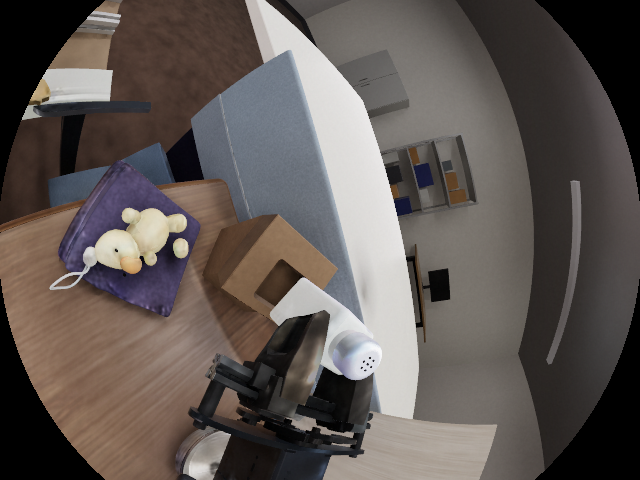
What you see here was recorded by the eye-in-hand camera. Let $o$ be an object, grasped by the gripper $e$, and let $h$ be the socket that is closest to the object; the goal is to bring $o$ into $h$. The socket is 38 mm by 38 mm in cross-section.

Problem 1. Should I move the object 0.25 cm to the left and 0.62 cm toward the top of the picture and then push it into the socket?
No. Swing the object's rear end 2.8 degrees to the right and 2.2 degrees toward the bottom of the picture, pivoting on its leading end. Roll it 6.1 degrees anticlockwise, as seen from its rear end. Then make that move, and slide it straight in.
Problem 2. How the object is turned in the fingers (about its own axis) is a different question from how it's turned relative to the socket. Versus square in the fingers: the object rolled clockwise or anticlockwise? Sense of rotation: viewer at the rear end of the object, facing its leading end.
Clockwise
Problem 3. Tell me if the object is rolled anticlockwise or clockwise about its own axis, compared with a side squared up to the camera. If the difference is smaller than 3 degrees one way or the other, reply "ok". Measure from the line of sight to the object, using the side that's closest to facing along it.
ok
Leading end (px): (301, 309)
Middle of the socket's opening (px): (283, 289)
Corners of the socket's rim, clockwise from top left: (280, 257), (313, 283), (287, 319), (251, 296)
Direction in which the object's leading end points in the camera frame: [-0.44, -0.06, 0.90]
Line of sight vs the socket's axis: 26.7 degrees
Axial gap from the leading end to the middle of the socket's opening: 2.89 cm
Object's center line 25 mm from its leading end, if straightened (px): (318, 323)
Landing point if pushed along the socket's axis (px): (287, 296)
